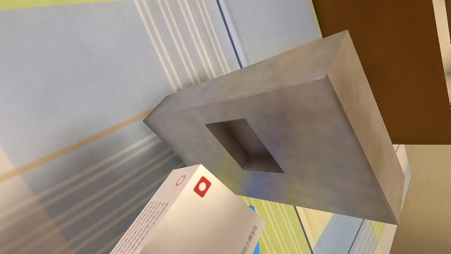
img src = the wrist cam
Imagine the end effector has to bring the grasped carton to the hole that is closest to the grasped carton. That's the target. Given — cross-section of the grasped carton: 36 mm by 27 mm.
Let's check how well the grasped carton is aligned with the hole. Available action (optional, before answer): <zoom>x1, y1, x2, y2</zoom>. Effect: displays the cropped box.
<zoom>130, 44, 340, 254</zoom>
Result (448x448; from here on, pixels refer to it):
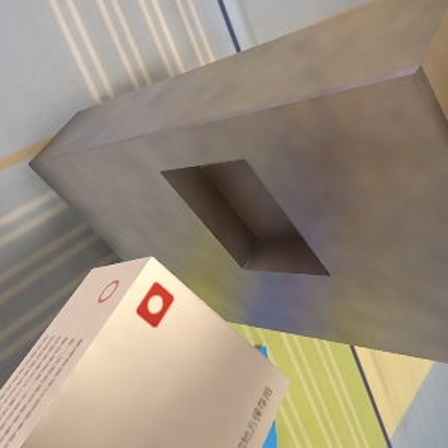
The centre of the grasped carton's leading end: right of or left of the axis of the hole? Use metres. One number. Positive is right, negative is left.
0.0002
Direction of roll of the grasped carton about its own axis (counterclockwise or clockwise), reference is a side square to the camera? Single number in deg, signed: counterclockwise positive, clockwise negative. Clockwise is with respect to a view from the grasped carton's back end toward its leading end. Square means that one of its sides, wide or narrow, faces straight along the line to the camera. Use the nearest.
-26
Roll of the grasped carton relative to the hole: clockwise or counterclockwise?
counterclockwise
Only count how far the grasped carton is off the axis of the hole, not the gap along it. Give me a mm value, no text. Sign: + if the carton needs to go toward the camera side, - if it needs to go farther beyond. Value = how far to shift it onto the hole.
-5.2
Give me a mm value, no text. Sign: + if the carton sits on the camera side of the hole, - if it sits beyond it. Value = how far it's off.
5.2
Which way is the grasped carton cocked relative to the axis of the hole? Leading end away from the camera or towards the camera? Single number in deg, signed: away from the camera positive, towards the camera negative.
1
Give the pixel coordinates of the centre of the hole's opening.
(243, 222)
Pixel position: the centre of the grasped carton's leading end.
(186, 320)
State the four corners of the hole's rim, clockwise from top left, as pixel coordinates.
(159, 171), (244, 158), (331, 276), (242, 269)
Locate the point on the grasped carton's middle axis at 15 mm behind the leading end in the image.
(144, 391)
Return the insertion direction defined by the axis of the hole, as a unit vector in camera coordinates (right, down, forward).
[0.49, -0.71, 0.51]
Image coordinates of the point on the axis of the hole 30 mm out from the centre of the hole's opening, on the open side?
(176, 335)
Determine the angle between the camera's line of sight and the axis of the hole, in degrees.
61
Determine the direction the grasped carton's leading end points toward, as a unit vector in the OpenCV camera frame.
[0.49, -0.70, 0.52]
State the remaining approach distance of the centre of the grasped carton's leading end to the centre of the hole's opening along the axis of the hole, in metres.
0.0279 m
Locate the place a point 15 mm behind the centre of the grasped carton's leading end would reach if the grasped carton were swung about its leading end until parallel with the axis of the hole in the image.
(144, 391)
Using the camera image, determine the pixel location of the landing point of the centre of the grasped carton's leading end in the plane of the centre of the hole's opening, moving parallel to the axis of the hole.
(250, 213)
